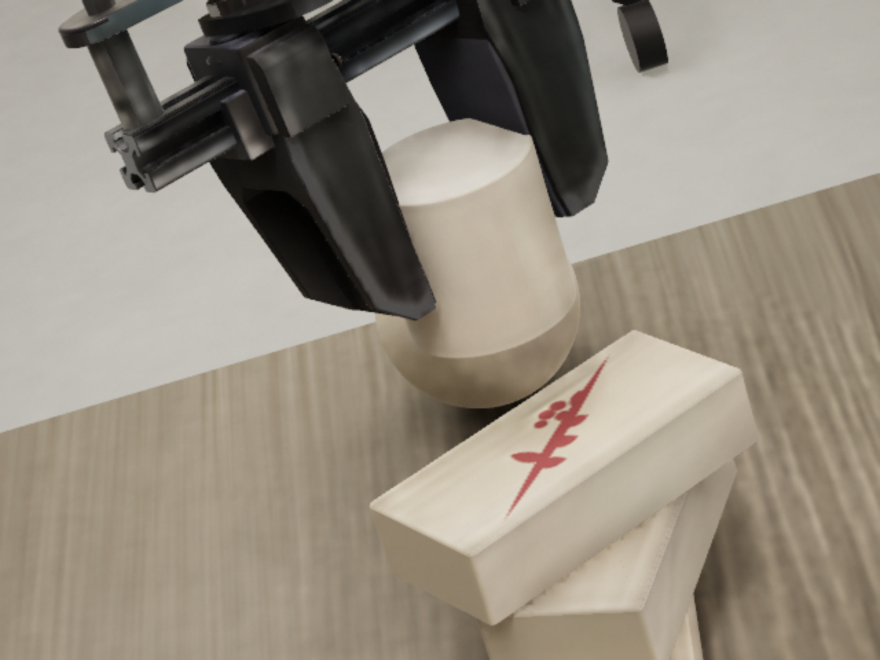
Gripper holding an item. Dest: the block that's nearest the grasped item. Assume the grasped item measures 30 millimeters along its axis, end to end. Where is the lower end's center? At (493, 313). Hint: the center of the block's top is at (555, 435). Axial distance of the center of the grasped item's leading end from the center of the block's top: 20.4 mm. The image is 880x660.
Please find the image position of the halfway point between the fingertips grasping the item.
(473, 251)
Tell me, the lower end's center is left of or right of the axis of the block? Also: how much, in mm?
4.0 mm left
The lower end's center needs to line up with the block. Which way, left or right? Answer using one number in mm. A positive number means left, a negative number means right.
-4.0
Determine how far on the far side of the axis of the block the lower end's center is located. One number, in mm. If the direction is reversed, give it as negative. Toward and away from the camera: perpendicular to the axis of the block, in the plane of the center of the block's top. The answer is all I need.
10.3
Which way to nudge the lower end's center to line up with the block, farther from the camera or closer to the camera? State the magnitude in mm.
10.3 mm closer
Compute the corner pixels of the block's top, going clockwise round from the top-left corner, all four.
(365, 504), (633, 327), (744, 368), (469, 555)
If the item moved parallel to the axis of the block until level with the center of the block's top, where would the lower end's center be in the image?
(524, 413)
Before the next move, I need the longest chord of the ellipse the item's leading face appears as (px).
173
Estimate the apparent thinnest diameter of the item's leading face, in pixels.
79
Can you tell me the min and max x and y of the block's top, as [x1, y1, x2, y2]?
[365, 327, 744, 555]
